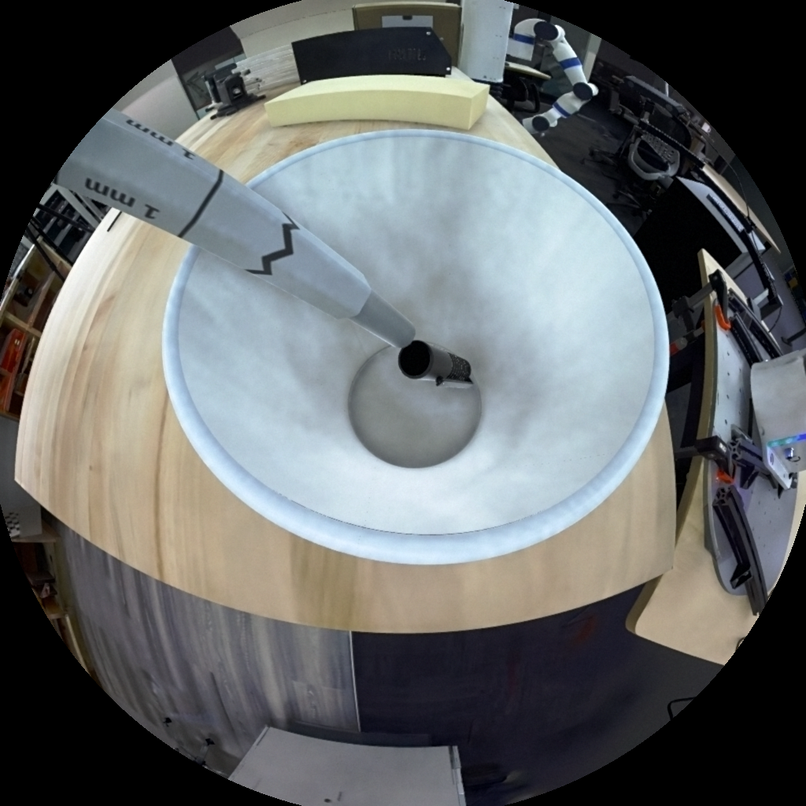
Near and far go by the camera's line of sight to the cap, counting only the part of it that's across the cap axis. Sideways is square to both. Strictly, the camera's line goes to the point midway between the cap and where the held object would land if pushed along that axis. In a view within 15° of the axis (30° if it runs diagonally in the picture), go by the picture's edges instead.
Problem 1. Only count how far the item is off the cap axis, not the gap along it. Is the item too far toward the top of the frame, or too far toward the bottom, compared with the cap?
Too far toward the top

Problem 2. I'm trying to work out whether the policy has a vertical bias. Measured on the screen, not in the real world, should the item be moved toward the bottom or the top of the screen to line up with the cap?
Bottom

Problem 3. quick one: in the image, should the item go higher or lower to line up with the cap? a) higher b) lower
b

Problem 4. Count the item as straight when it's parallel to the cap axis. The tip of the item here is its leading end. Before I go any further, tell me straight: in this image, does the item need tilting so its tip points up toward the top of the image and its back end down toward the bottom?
Yes

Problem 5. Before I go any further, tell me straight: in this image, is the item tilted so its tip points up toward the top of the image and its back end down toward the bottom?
No

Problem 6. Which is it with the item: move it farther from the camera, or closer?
Move it closer to the camera, 4 mm.

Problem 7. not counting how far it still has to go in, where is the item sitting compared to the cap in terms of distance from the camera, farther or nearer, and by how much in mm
farther, 4 mm
